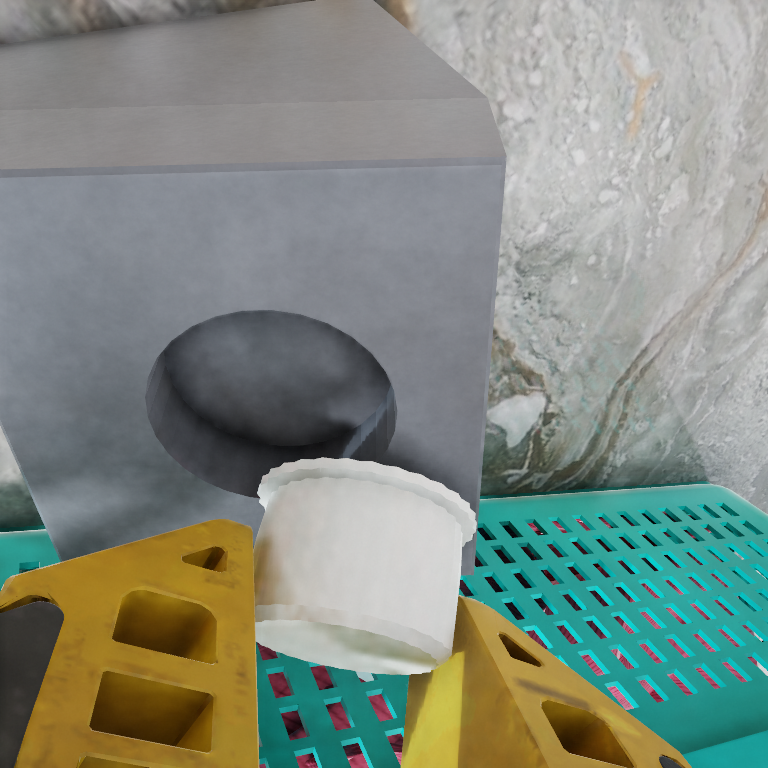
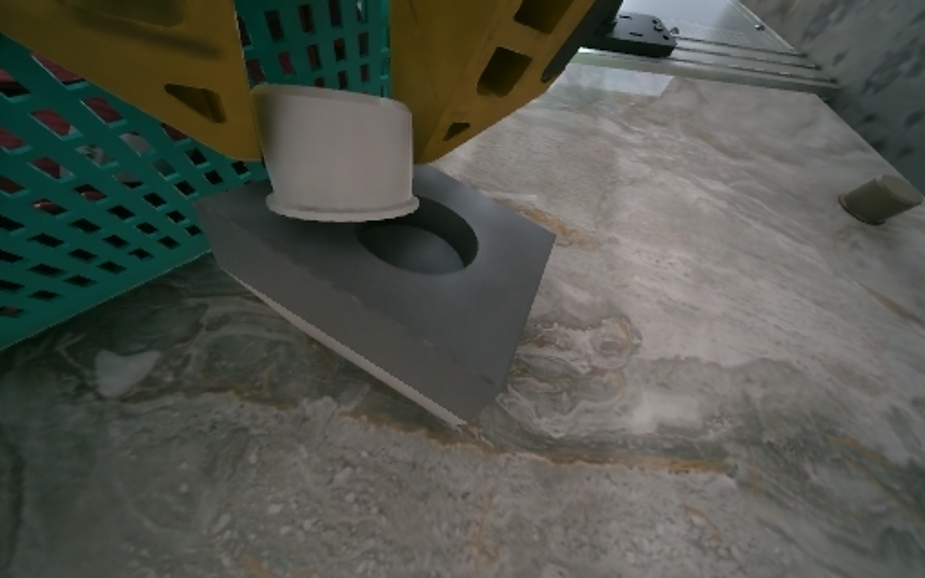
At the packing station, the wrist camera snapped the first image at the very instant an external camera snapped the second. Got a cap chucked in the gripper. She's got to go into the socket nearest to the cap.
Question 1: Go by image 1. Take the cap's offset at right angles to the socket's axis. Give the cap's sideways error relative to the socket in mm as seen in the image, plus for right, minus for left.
+15.0 mm
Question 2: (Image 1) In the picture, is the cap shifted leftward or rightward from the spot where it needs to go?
It's shifted rightward.
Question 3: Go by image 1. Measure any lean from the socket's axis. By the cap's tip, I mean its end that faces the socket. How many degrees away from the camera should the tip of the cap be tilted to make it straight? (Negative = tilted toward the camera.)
21°
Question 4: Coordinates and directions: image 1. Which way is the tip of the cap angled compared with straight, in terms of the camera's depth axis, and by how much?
Toward the camera, 21°
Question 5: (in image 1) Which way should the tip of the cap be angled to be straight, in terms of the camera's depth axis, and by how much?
Away from the camera, 21°
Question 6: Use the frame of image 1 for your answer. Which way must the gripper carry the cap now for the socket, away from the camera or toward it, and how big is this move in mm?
Toward the camera, 11.6 mm.
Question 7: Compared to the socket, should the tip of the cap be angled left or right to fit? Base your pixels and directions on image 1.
Left.
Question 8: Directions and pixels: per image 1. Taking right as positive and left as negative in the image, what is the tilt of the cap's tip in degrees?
8°
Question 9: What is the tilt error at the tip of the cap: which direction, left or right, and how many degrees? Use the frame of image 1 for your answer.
Right, 8°
